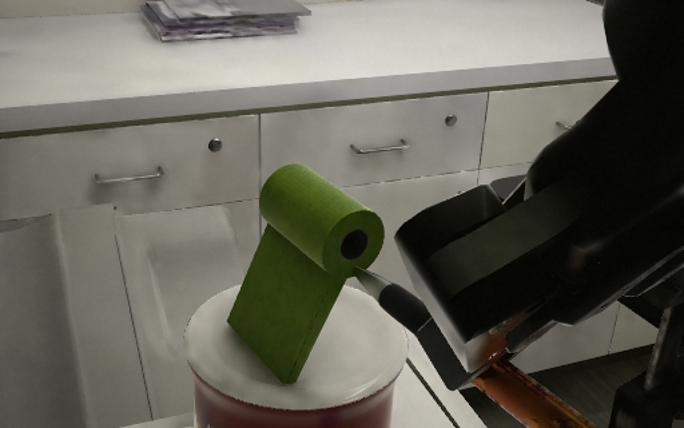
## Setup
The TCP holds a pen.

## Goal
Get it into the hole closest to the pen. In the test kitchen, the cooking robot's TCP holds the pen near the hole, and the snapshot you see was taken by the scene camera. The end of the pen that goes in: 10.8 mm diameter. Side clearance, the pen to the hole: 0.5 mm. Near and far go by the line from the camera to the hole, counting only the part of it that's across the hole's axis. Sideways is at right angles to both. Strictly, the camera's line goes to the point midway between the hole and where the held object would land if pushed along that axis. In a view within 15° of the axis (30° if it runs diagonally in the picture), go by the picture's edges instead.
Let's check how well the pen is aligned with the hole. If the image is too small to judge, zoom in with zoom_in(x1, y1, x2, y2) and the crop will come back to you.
zoom_in(290, 210, 430, 350)
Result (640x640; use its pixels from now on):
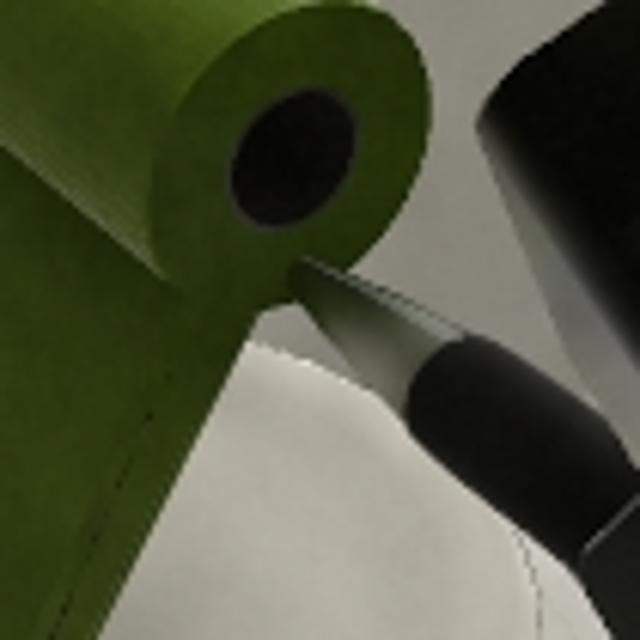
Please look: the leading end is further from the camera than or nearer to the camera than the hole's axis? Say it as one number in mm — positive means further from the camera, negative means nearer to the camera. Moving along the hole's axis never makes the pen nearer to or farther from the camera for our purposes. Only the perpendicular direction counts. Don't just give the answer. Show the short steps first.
Leading end at (300, 273), hole at (293, 159)
Gap along the axis ≈ 1.7 mm
Pushed straight in, it lands at (288, 263)
Its miss has a component of 60.0 px further from the camera
Scale that way ≈ 8.78 px/mm
Offset = 60.0 / 8.78 = 6.8 mm
Answer: 6.8
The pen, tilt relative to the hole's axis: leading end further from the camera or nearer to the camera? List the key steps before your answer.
Leading end at (300, 273)
30 mm back along its center line: (544, 458)
If it were straight, that would be at (527, 453)
The difference has a component of 17.4 px further from the camera
At about 8.58 px/mm, that's 17.4 / 8.58 = 2.0 mm
Its tail end leans asin(2.0 / 30) = 4° that way, so its leading end points nearer to the camera
Answer: Nearer
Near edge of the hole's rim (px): (251, 125)
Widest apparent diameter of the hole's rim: 147 px
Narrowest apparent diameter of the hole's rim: 104 px
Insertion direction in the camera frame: [-0.55, -0.40, 0.73]
